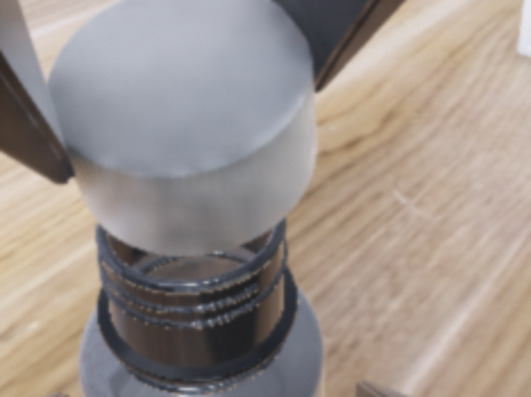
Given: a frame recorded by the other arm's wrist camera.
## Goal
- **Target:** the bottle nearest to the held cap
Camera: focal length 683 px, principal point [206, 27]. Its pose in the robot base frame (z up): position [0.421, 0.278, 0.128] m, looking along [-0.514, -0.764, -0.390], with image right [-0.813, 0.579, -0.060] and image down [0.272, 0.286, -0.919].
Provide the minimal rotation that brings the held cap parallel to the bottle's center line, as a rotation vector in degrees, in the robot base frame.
[12, -14, 0]
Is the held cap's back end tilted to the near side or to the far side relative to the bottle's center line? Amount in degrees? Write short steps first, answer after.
If it were straight, the held cap would be seen about 57° from end-on
It's seen about 39° from end-on
Its back end leans 57 - 39 = 18° to the near side, so its bottom points to the far side
=> Near side, 18 degrees
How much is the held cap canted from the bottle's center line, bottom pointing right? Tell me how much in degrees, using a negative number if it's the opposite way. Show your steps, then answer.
Bottom at [195, 147]
10 mm back along its center line: [186, 104]
If it were straight, that would be at [191, 91]
The difference has a component of 6.4 px left
At about 6.76 px/mm, that's 6.4 / 6.76 = 0.9 mm
Its back end leans asin(0.9 / 10) = 5° that way, so its bottom points right
=> 5
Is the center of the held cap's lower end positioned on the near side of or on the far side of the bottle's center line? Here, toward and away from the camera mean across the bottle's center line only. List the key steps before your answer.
Bottom at [195, 147], bottle at [190, 216]
Gap along the axis ≈ 17.8 mm
Pushed straight on, it lands at [203, 238]
Its miss has a component of 23.6 px to the near side
Scale that way ≈ 3.87 px/mm
Offset = 23.6 / 3.87 = 6.1 mm
=> Near side
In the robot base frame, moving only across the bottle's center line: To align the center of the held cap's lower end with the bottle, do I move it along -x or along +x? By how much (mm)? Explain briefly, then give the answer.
Move right ≈ -1.8 mm, along [-0.85, 0.52, 0.00]
Move to the far side ≈ 6.1 mm, along [-0.52, -0.85, 0.00]
x: -1.8 × -0.85 + 6.1 × -0.52 = -1.6 mm
=> -x, 1.6 mm
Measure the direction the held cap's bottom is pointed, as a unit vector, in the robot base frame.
[-0.24, -0.21, -0.95]
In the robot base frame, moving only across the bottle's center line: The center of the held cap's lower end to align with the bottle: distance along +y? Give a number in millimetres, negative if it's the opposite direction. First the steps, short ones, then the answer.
Move right ≈ -1.8 mm, along [-0.85, 0.52, 0.00]
Move to the far side ≈ 6.1 mm, along [-0.52, -0.85, 0.00]
y: -1.8 × 0.52 + 6.1 × -0.85 = -6.1 mm
=> -6.1
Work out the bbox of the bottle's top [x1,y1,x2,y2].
[95, 161, 285, 286]
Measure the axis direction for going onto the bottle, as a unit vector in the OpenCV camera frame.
[0.06, 0.92, 0.39]
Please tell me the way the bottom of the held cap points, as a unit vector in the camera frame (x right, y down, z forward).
[0.13, 0.74, 0.65]
